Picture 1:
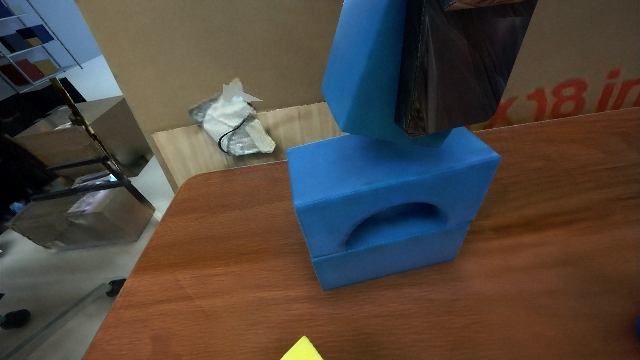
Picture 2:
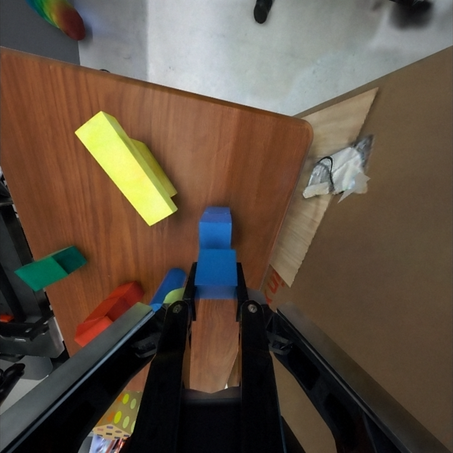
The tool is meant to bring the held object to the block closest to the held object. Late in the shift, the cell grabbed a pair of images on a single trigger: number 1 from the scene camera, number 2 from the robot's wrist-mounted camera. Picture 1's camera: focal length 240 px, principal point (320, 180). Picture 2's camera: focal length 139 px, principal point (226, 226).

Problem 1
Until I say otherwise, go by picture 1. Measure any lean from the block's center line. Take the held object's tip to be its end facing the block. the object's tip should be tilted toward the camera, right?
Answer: no

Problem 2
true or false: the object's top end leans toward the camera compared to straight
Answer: false

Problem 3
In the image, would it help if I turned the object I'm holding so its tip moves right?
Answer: Yes

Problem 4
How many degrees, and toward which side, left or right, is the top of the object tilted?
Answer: 23 degrees, right

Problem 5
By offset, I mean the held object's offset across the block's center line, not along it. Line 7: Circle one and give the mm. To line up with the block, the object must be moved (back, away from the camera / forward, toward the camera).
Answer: Forward, toward the camera, 2.7 mm

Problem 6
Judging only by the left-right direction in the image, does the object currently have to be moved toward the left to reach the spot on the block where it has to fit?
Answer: No
